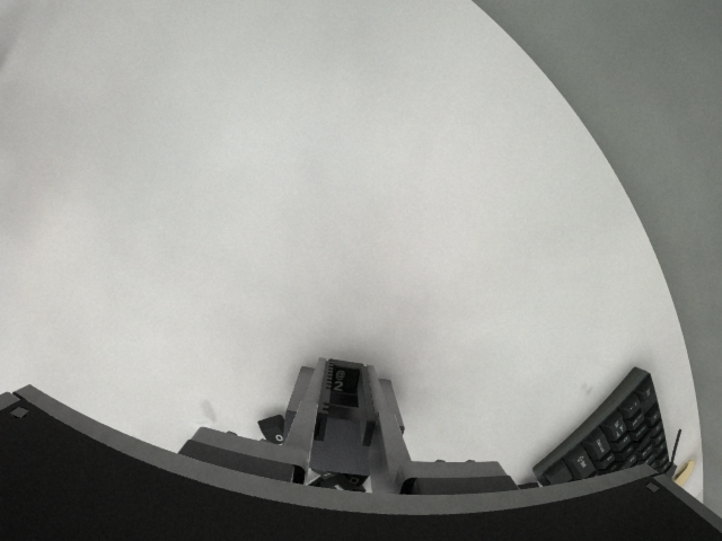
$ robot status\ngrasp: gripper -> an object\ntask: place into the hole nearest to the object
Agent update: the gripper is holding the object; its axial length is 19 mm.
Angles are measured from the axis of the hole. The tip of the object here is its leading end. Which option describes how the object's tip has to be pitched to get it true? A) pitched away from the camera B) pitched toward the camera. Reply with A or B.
A
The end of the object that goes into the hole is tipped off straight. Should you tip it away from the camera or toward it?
away
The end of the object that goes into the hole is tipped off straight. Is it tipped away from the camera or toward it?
toward
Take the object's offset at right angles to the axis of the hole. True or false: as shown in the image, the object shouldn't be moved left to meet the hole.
True
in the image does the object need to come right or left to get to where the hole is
right
